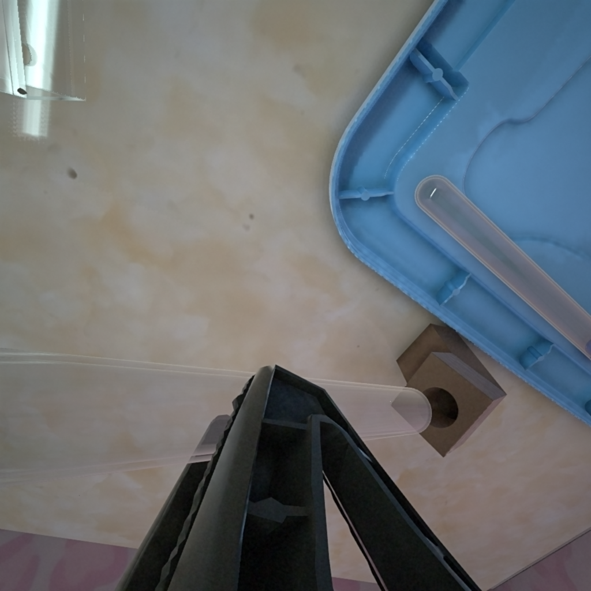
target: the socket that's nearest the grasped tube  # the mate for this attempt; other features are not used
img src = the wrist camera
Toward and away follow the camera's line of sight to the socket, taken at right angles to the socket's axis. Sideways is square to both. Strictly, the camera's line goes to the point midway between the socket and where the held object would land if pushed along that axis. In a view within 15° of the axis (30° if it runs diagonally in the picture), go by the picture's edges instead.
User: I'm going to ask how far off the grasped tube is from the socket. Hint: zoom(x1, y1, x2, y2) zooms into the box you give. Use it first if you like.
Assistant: zoom(320, 320, 490, 490)
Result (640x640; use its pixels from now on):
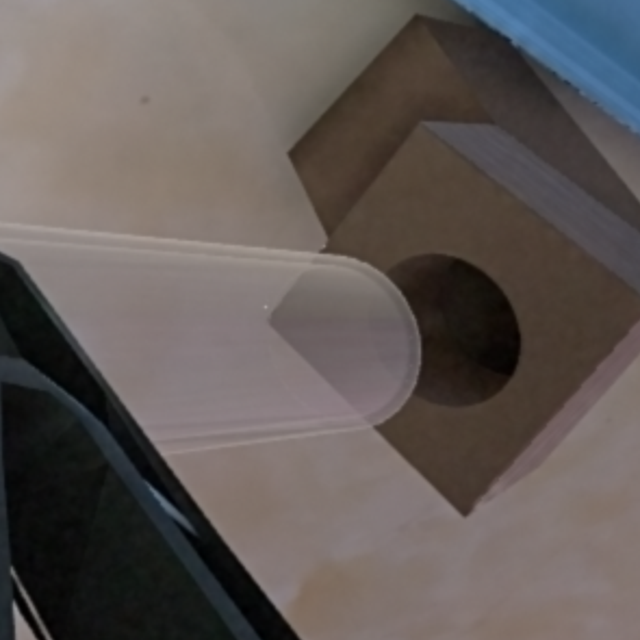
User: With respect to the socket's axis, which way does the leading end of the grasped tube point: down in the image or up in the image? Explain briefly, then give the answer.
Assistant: Leading end at [337, 340]
30 mm back along its center line: [174, 342]
If it were straight, that would be at [178, 386]
The difference has a component of 43.1 px up in the image
At about 14.52 px/mm, that's 43.1 / 14.52 = 3.0 mm
Its rear end leans asin(3.0 / 30) = 6° that way, so its leading end points down in the image
Answer: Down
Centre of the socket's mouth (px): [441, 329]
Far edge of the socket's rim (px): [375, 349]
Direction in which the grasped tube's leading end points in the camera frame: [0.65, 0.24, 0.72]
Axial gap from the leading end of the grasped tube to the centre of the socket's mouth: 28.0 mm
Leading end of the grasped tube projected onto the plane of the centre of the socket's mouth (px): [438, 311]
